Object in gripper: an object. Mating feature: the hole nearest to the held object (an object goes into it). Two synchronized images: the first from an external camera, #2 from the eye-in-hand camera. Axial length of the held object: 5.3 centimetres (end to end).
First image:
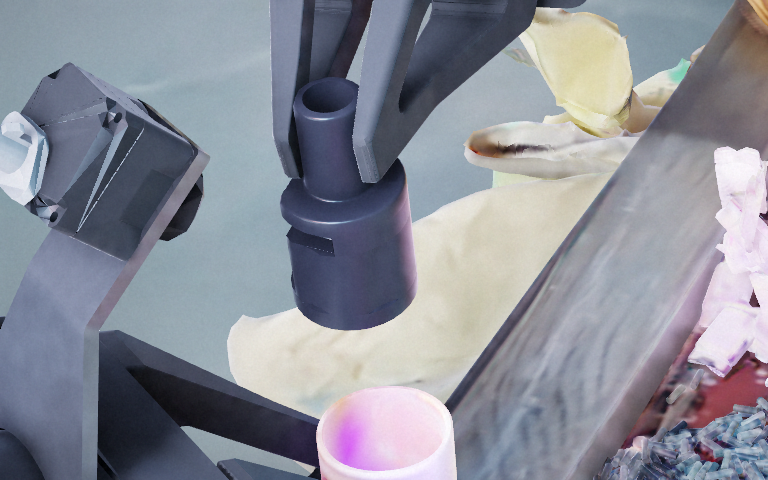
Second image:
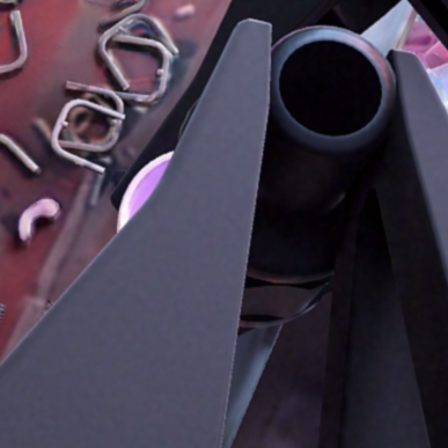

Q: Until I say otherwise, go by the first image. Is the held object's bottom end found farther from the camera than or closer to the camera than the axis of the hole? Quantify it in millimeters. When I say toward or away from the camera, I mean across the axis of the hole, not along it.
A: 8.0 mm farther
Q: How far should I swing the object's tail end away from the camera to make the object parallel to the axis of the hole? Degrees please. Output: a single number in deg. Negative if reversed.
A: 6.2
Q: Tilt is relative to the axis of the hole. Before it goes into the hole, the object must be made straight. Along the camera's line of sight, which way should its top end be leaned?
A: Away from the camera
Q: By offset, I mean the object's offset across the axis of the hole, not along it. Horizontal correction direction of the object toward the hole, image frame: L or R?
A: R
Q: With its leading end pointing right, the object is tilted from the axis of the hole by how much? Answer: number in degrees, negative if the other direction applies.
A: 1.5
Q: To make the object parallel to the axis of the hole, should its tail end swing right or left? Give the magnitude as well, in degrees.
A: 1.5 degrees right
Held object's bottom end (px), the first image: (356, 289)
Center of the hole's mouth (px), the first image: (384, 428)
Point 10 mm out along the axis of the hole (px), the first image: (380, 394)
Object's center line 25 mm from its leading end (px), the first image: (343, 202)
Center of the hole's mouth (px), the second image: (203, 228)
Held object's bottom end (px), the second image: (250, 237)
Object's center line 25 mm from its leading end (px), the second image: (281, 181)
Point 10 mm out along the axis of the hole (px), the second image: (208, 217)
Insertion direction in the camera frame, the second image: [-0.13, 0.22, 0.97]
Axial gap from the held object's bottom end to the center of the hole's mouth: 33.5 mm
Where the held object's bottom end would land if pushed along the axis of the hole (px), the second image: (224, 270)
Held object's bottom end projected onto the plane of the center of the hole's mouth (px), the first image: (369, 407)
